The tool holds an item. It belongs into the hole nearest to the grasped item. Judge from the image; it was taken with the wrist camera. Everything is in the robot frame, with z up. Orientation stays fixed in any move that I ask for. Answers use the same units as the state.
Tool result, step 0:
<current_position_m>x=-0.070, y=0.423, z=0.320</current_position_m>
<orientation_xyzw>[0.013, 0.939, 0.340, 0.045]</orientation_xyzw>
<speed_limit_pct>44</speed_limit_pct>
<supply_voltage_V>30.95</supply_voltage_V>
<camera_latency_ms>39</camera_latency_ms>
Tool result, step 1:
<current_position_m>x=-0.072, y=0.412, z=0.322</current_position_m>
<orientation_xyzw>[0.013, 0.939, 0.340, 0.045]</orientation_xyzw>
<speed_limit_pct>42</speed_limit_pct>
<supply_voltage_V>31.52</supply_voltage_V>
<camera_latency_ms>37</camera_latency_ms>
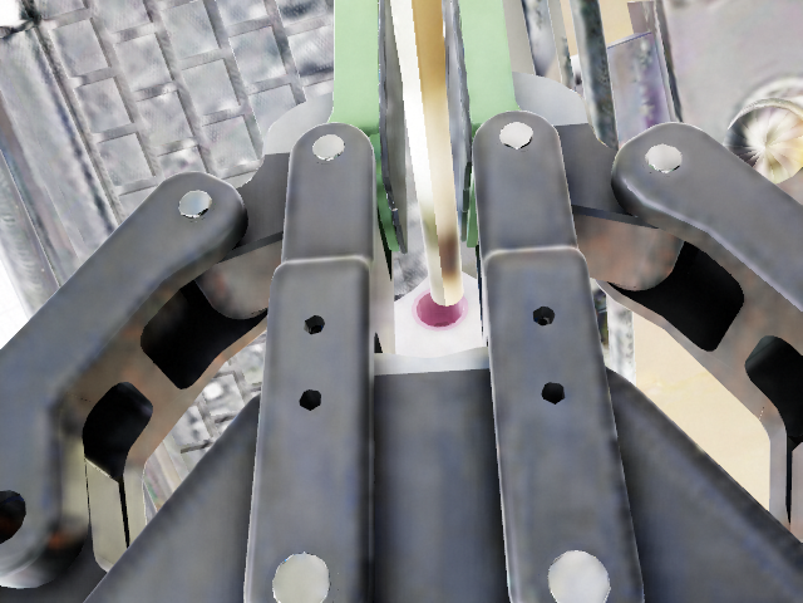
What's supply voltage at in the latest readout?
31.52 V
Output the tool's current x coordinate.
-0.072
